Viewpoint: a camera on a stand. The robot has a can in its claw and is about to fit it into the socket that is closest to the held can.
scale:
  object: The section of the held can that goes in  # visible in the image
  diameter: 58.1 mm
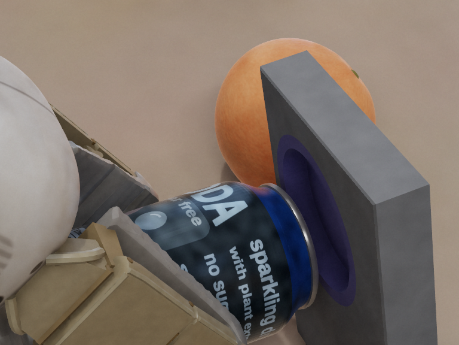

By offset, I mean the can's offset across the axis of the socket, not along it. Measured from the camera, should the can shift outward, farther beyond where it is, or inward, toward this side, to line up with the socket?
Inward
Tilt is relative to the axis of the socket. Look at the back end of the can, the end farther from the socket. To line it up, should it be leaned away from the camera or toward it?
Away
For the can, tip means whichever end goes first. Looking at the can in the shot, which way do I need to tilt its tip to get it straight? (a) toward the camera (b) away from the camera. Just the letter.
a
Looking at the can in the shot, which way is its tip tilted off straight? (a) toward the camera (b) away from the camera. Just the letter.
b
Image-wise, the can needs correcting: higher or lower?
Higher
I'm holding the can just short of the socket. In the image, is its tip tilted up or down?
Down
